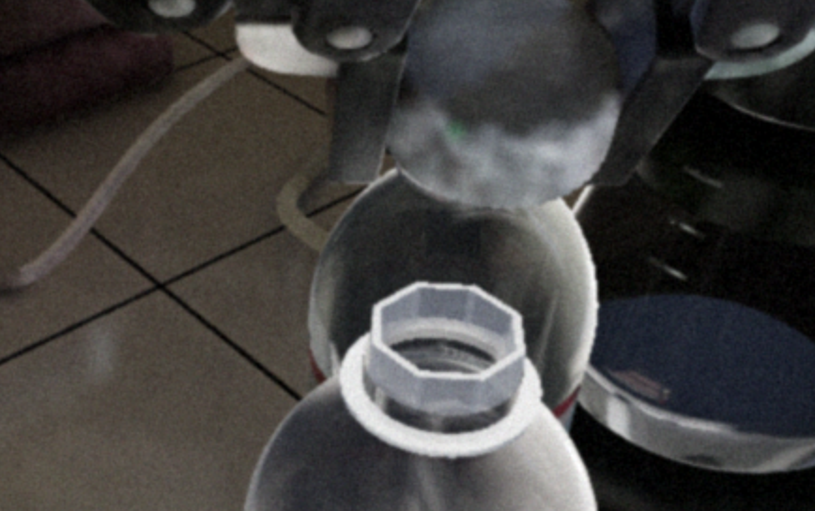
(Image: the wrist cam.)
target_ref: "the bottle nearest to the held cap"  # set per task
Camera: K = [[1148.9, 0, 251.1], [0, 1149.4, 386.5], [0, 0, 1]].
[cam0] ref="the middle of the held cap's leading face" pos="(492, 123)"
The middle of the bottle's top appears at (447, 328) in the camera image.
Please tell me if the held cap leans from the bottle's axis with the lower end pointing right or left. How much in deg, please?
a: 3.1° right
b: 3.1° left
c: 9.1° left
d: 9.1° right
b
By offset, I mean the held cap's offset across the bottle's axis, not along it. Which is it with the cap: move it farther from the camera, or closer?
Move it farther from the camera, 1.9 mm.
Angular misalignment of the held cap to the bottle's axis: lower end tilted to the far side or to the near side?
Far side
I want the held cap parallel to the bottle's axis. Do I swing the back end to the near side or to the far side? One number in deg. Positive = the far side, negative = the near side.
14.1
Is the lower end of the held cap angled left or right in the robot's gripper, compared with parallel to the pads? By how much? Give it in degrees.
0.1° left
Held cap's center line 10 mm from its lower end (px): (506, 63)
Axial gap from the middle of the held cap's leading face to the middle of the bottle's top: 36.5 mm
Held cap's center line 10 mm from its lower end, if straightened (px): (503, 52)
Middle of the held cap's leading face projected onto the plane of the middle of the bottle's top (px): (457, 337)
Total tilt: 14.4°
